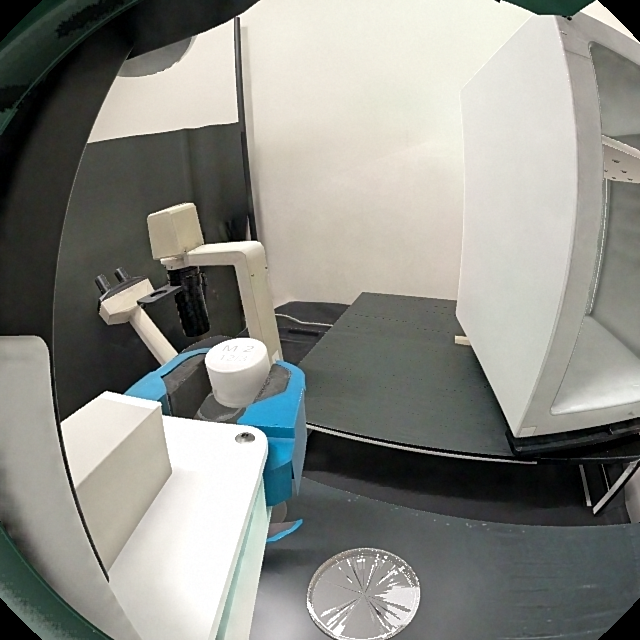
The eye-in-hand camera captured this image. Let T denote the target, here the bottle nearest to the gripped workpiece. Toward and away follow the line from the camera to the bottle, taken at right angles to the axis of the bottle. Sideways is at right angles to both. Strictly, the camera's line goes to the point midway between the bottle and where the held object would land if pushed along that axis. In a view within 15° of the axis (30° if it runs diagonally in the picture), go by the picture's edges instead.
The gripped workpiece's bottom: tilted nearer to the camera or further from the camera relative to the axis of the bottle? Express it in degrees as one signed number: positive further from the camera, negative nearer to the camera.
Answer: 1

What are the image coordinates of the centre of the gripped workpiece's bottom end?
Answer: (243, 387)

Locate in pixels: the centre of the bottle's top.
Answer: (220, 405)

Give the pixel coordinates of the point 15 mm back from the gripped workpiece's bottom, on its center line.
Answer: (239, 368)

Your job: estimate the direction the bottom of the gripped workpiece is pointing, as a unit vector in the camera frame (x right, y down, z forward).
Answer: [0.05, 0.90, 0.43]

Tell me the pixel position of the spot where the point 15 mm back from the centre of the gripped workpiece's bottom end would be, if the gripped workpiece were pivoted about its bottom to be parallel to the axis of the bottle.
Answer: (238, 368)

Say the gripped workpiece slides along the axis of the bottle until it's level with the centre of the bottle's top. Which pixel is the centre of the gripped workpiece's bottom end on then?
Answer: (248, 404)
